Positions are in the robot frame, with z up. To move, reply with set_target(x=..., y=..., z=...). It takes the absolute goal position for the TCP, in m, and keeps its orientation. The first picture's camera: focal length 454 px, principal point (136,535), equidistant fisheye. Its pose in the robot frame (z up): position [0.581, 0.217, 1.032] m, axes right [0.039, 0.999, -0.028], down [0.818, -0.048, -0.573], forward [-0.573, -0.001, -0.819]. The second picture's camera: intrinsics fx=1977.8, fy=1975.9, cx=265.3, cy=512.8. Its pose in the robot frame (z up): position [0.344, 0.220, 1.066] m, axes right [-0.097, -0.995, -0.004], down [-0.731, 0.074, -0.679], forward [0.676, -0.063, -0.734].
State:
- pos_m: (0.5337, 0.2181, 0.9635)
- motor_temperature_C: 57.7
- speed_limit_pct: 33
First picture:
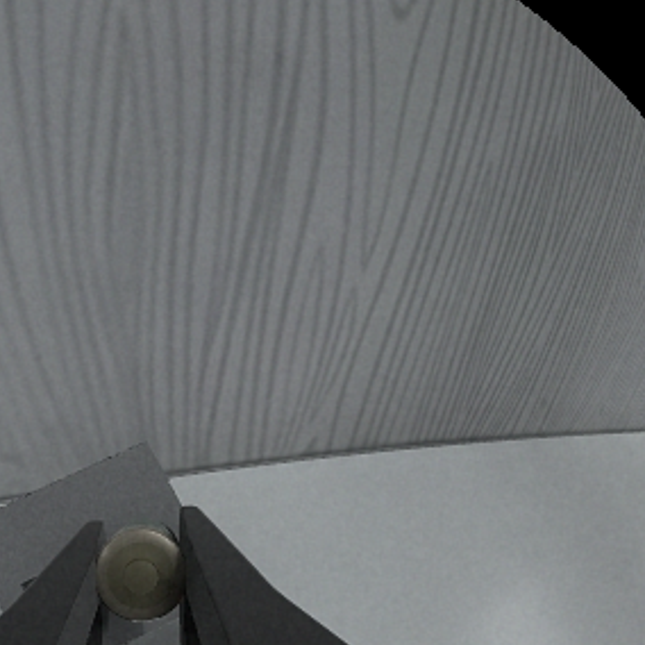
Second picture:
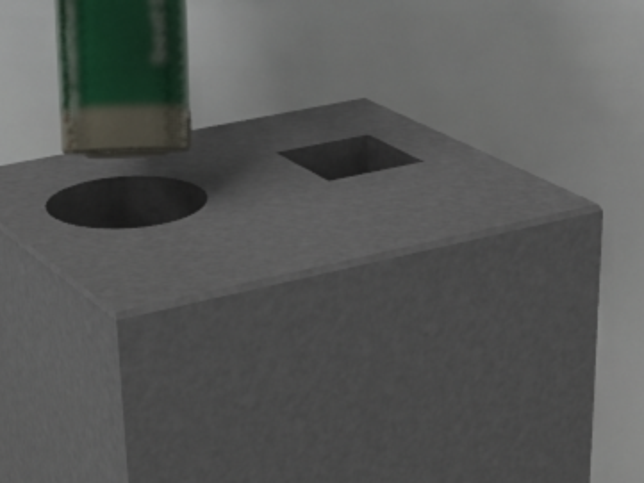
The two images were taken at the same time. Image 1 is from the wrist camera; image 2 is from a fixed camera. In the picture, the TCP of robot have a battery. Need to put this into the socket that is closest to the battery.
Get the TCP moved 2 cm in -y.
set_target(x=0.5337, y=0.1981, z=0.9635)

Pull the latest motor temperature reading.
57.7 C

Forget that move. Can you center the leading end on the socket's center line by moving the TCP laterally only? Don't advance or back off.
set_target(x=0.5338, y=0.2185, z=0.9635)
